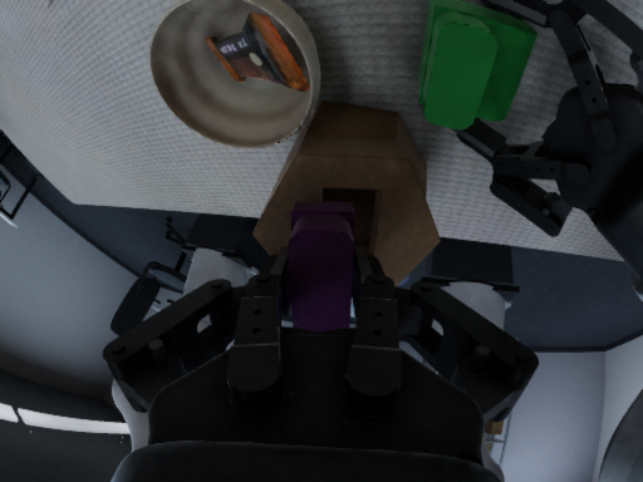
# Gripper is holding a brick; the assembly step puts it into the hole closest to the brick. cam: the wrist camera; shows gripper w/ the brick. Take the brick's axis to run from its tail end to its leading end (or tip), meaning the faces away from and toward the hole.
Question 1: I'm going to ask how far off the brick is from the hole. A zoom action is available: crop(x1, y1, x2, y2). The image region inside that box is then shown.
crop(230, 140, 420, 330)
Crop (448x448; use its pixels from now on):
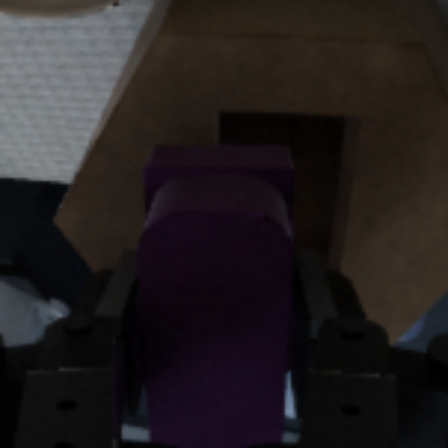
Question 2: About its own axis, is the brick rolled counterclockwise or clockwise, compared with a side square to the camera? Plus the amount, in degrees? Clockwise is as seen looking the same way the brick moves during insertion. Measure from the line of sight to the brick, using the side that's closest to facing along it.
3 degrees counterclockwise
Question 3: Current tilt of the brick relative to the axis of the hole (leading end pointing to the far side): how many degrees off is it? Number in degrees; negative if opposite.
11
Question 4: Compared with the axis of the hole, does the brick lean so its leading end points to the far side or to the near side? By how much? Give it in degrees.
11 degrees to the far side
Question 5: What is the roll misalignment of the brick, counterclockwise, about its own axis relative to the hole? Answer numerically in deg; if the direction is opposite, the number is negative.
1
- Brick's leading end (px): [220, 268]
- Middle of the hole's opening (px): [280, 230]
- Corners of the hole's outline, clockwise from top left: [214, 110], [361, 117], [332, 326], [212, 322]
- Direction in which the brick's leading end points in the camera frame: [0.03, -0.39, 0.92]
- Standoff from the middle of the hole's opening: 17.3 mm
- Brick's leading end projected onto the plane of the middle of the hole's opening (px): [223, 229]
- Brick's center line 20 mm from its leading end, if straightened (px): [216, 323]
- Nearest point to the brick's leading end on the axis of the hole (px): [282, 270]
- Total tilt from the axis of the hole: 11 degrees
